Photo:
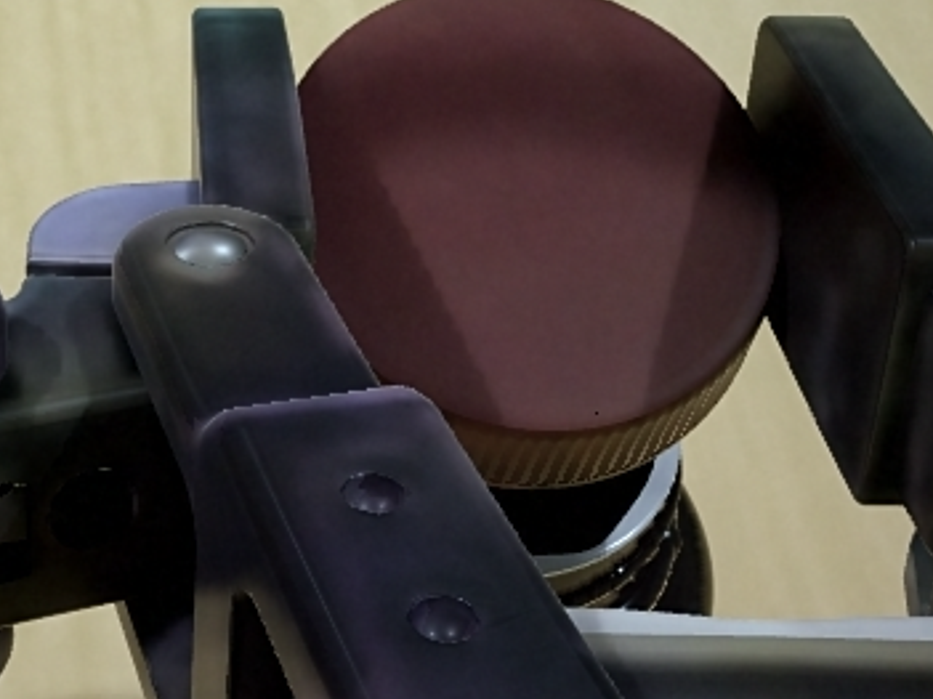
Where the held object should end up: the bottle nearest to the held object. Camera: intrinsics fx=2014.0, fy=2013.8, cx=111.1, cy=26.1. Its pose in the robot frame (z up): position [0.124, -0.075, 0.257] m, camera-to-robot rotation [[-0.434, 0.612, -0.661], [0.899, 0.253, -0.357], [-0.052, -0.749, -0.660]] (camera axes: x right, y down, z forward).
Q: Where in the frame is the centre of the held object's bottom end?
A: (503, 247)
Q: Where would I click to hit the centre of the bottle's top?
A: (487, 412)
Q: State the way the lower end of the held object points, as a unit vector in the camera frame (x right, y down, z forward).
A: [0.00, 0.52, 0.85]
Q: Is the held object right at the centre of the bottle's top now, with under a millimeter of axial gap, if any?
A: no
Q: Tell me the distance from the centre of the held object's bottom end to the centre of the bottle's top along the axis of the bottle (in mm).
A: 25.6 mm
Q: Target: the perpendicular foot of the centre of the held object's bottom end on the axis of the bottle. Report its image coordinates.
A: (509, 222)
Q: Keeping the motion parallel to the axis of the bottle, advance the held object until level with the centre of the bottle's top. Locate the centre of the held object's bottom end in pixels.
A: (482, 436)
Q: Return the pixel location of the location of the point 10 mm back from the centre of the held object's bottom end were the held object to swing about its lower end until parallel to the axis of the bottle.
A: (513, 162)
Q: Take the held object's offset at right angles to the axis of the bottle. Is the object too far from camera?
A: No
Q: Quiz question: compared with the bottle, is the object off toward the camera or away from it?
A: Toward it
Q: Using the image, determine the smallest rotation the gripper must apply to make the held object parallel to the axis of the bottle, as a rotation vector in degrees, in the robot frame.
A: [10, -14, 0]
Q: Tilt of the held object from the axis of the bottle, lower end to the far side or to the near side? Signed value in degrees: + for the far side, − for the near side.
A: 16
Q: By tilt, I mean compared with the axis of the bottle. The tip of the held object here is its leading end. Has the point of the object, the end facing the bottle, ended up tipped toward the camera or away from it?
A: Away from it
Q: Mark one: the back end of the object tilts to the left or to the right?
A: right
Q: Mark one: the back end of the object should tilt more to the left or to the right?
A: left
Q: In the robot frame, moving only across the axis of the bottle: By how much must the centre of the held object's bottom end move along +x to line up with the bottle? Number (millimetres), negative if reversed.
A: -2.8
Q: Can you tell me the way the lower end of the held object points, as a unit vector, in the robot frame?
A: [-0.25, -0.17, -0.95]
